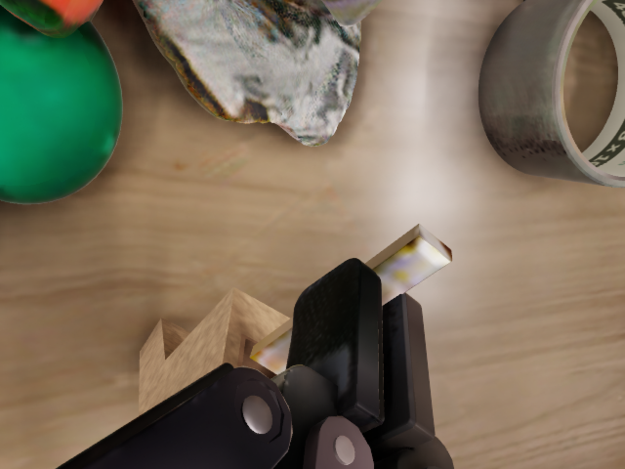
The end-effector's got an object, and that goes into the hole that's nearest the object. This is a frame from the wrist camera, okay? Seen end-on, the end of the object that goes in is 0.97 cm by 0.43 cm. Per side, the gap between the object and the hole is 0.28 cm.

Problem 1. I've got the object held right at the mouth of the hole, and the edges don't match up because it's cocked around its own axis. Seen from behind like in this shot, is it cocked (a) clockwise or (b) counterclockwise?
a

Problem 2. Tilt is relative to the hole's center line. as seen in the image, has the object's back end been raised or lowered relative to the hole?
it's been lowered.

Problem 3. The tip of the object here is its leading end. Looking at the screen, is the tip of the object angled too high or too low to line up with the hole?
Too high

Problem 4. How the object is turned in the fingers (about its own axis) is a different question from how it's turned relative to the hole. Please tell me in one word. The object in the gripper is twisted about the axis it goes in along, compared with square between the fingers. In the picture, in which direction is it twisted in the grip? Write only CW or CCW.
CW

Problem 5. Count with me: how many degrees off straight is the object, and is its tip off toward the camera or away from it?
3.3 degrees, away from the camera.

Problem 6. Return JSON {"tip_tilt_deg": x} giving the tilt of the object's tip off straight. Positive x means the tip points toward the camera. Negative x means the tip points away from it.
{"tip_tilt_deg": -3.3}

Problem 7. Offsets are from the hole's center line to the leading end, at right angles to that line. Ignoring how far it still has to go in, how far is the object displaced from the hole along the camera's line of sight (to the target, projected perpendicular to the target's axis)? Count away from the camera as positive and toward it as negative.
-5 mm

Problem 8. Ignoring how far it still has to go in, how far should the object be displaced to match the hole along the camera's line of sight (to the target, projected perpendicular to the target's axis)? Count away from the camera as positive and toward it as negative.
+5 mm

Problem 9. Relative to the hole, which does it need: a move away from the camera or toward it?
away
